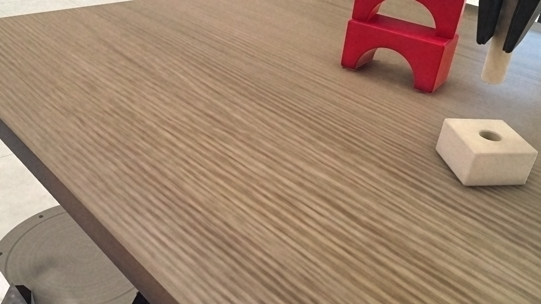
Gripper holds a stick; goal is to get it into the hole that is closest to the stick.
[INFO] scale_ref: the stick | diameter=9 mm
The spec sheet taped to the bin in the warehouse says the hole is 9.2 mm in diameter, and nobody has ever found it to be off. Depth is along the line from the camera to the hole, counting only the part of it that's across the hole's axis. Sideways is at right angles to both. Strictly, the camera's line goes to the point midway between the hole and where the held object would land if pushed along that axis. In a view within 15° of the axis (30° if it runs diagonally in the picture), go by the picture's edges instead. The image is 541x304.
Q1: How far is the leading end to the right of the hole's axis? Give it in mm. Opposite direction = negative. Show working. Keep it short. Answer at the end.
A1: Leading end at [492, 78], hole at [490, 134]
Gap along the axis ≈ 23.0 mm
Pushed straight in, it lands at [475, 126]
Its miss has a component of 16.9 px to the left
Scale that way ≈ 2.47 px/mm
Offset = 16.9 / 2.47 = 6.8 mm
=> -6.8

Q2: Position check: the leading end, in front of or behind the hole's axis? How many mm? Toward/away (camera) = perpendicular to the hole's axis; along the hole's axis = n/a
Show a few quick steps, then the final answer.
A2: Leading end at [492, 78], hole at [490, 134]
Gap along the axis ≈ 23.0 mm
Pushed straight in, it lands at [475, 126]
Its miss has a component of 3.6 px away from the viewer
Scale that way ≈ 0.95 px/mm
Offset = 3.6 / 0.95 = 3.8 mm
=> 3.8 mm behind

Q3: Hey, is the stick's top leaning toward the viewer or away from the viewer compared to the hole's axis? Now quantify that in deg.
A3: 15° toward

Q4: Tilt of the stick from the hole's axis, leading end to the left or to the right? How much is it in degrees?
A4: 2° right
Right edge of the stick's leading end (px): [503, 81]
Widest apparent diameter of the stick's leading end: 23 px
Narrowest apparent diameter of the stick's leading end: 12 px
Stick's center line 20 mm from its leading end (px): [504, 36]
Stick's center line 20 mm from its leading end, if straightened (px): [508, 31]
